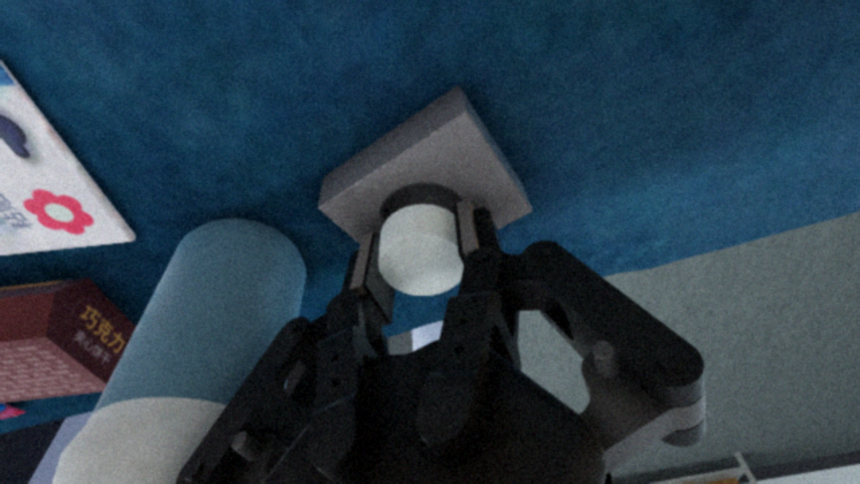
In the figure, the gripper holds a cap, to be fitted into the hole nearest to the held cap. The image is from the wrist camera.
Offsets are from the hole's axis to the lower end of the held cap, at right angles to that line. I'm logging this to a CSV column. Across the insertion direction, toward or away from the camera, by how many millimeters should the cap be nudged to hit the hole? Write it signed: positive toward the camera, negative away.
2.0

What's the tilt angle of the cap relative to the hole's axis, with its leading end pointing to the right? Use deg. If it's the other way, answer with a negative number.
+3

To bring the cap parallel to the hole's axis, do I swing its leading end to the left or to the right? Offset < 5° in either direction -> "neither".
neither
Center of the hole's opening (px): (422, 218)
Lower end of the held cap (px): (422, 238)
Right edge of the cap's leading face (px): (465, 235)
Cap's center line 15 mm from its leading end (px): (423, 262)
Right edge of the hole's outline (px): (466, 214)
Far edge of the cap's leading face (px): (425, 267)
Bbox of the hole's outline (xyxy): [378, 182, 466, 249]
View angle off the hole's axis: 40°
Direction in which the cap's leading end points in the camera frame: [-0.03, -0.66, 0.75]
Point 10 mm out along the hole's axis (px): (424, 233)
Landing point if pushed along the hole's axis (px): (421, 222)
